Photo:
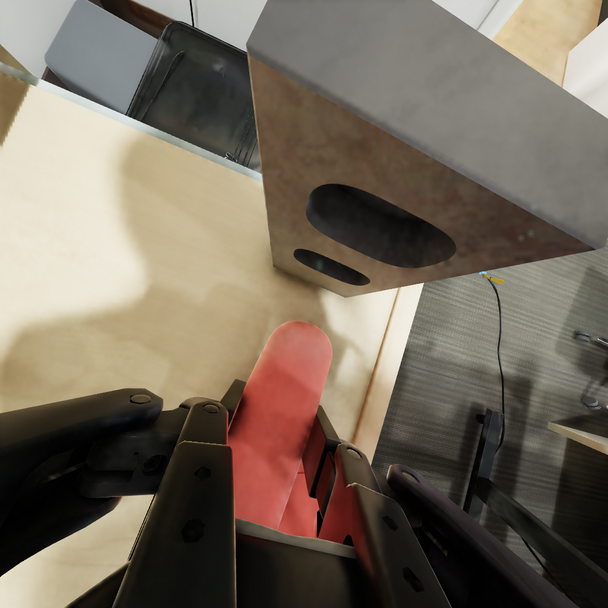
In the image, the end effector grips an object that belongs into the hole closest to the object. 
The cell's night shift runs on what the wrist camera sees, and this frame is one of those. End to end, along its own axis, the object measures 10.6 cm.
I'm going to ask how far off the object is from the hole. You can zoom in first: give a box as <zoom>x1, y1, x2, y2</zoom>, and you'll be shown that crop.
<zoom>150, 200, 510, 560</zoom>
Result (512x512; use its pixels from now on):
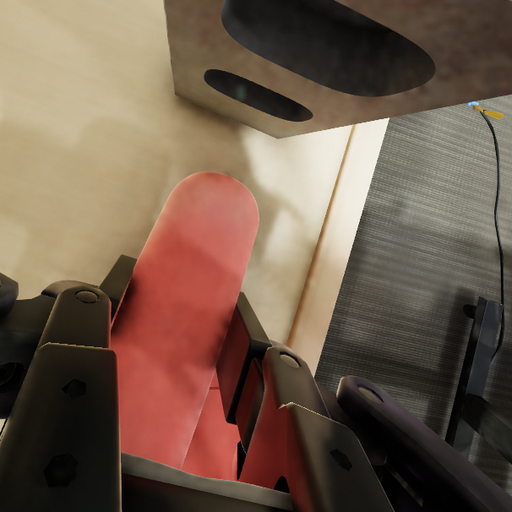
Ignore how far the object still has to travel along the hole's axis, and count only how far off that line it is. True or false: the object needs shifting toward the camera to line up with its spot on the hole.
True
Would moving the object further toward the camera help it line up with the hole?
Yes
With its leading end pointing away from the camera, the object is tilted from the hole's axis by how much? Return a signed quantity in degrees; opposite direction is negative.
0
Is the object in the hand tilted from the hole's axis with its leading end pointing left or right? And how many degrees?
0 degrees
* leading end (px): (227, 175)
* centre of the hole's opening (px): (256, 98)
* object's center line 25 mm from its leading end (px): (202, 239)
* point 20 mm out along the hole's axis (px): (235, 151)
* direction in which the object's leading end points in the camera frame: [0.37, -0.93, 0.09]
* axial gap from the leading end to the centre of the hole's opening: 28 mm
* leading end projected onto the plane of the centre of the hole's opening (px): (254, 106)
